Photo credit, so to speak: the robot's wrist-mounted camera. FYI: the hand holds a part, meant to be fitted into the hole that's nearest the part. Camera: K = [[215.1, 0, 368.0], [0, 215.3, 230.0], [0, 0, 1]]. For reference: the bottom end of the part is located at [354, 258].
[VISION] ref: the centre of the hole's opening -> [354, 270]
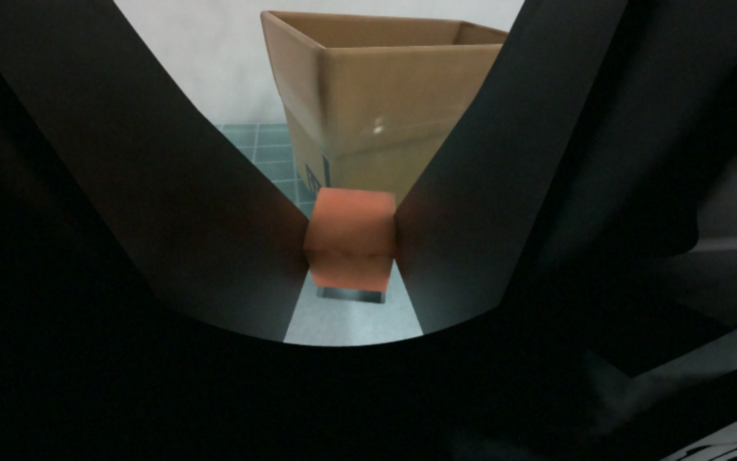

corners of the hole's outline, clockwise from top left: [329, 241], [386, 248], [385, 304], [315, 296]
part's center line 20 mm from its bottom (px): [353, 237]
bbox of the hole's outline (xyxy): [315, 241, 386, 304]
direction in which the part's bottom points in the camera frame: [-0.03, 0.60, 0.80]
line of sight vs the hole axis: 30.0 degrees
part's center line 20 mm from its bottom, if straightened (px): [356, 235]
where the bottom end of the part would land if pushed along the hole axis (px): [353, 270]
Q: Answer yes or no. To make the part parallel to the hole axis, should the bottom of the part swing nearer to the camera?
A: yes
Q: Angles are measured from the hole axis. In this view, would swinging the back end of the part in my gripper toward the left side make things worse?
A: Yes
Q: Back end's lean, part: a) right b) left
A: b
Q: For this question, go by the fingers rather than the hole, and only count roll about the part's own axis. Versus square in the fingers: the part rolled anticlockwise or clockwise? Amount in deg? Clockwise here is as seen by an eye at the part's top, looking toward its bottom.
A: clockwise, 8.4 degrees
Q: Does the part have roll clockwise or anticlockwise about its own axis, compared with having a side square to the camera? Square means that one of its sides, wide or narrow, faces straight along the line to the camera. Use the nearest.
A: clockwise
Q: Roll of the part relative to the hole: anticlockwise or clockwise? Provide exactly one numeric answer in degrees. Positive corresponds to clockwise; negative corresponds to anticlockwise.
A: 0.1
